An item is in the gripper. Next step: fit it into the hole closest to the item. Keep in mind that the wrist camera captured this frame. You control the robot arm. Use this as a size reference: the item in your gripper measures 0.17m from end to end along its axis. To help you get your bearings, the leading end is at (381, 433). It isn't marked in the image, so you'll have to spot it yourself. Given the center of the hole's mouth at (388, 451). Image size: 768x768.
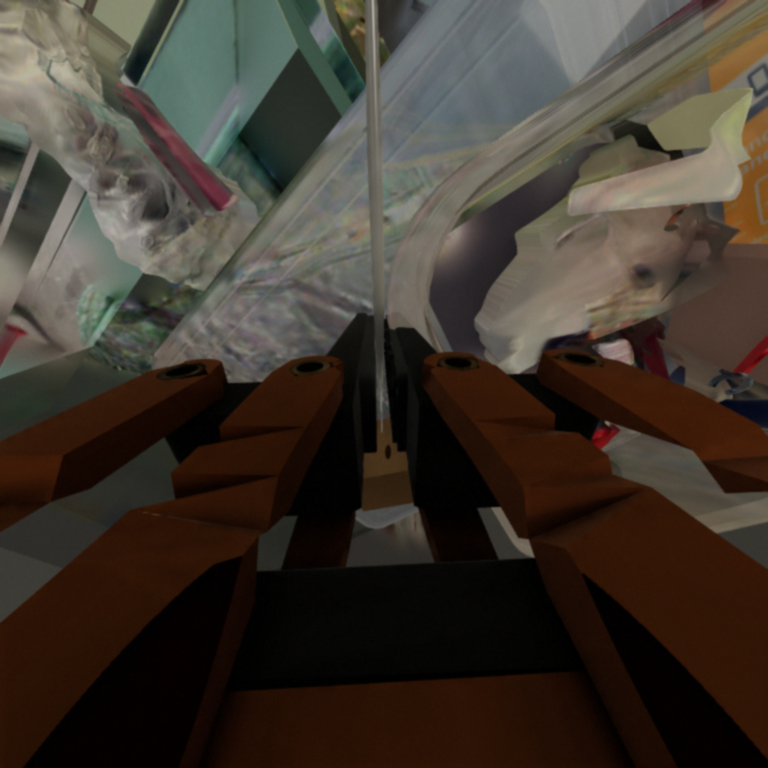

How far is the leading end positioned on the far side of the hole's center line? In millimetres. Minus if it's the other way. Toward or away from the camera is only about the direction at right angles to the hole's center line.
2.3
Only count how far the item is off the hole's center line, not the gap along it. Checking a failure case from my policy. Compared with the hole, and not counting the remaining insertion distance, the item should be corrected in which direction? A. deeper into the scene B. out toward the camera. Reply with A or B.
B
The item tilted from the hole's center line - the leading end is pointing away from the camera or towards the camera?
towards
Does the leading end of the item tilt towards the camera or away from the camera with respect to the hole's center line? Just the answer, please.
towards
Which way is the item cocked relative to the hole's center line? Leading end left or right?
left
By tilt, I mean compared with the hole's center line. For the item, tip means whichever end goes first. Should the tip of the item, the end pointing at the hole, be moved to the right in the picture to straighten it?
Yes
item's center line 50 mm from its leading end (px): (380, 352)
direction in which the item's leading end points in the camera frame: [0.01, 0.82, 0.57]
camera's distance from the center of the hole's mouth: 14.8 cm
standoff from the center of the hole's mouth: 15.2 mm
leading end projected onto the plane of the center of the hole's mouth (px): (387, 448)
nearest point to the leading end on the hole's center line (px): (382, 437)
